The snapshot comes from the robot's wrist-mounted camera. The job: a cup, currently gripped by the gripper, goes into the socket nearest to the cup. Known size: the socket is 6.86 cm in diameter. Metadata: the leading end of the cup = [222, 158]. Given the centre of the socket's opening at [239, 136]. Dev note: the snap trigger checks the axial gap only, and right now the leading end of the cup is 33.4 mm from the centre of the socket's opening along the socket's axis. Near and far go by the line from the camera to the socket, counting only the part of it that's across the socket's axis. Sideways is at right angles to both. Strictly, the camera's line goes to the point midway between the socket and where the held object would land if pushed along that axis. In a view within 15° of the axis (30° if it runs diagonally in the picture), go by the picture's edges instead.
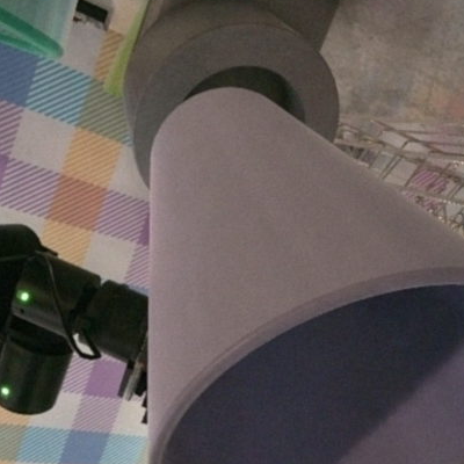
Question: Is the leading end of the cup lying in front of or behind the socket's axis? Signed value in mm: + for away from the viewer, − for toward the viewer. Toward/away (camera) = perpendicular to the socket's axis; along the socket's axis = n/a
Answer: -14.6
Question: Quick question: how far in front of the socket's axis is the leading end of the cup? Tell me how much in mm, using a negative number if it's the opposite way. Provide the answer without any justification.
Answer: 14.6
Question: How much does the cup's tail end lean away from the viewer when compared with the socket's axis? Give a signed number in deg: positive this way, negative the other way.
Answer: -2
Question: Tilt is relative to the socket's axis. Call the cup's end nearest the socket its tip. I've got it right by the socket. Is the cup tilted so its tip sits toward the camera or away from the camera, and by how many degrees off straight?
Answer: Tip away from the camera, 2°
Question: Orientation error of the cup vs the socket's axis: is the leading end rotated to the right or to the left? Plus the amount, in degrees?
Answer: 0°
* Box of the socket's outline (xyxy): [170, 65, 305, 195]
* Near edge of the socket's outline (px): [207, 77]
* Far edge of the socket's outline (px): [266, 185]
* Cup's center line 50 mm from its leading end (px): [255, 224]
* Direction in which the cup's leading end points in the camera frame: [-0.22, -0.59, 0.78]
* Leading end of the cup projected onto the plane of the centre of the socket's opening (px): [205, 125]
